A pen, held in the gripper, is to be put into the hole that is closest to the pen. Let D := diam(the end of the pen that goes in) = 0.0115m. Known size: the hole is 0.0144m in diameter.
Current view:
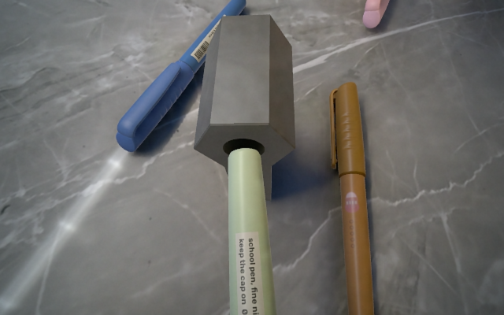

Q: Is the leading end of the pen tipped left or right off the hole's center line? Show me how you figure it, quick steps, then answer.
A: Leading end at (244, 152)
30 mm back along its center line: (250, 256)
If it were straight, that would be at (238, 255)
The difference has a component of 11.6 px right
At about 3.84 px/mm, that's 11.6 / 3.84 = 3.0 mm
Its rear end leans asin(3.0 / 30) = 6° that way, so its leading end points left
Answer: Left

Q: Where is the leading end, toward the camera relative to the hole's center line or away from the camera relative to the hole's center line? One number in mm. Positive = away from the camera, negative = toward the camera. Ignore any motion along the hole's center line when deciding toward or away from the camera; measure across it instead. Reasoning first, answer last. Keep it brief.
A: Leading end at (244, 152), hole at (243, 149)
Gap along the axis ≈ 6.2 mm
Pushed straight in, it lands at (245, 134)
Its miss has a component of 14.9 px toward the camera
Scale that way ≈ 1.51 px/mm
Offset = 14.9 / 1.51 = 9.9 mm
Answer: -9.9

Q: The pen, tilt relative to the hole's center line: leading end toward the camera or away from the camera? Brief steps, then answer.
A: If it were straight, the pen would be seen about 62° from end-on
It's seen about 68° from end-on
Its rear end leans 68 - 62 = 6° away from the camera, so its leading end points toward the camera
Answer: Toward

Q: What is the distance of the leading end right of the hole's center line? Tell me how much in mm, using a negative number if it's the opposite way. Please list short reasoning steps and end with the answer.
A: Leading end at (244, 152), hole at (243, 149)
Gap along the axis ≈ 6.2 mm
Pushed straight in, it lands at (245, 134)
Its miss has a component of 0.4 px right
Scale that way ≈ 3.07 px/mm
Offset = 0.4 / 3.07 = 0.1 mm
Answer: 0.1

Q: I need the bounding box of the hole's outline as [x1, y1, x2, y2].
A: [222, 138, 264, 158]

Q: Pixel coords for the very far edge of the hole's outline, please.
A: (243, 158)

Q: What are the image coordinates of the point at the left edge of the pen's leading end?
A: (228, 152)

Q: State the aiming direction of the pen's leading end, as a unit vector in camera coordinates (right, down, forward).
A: [-0.06, -0.93, 0.36]
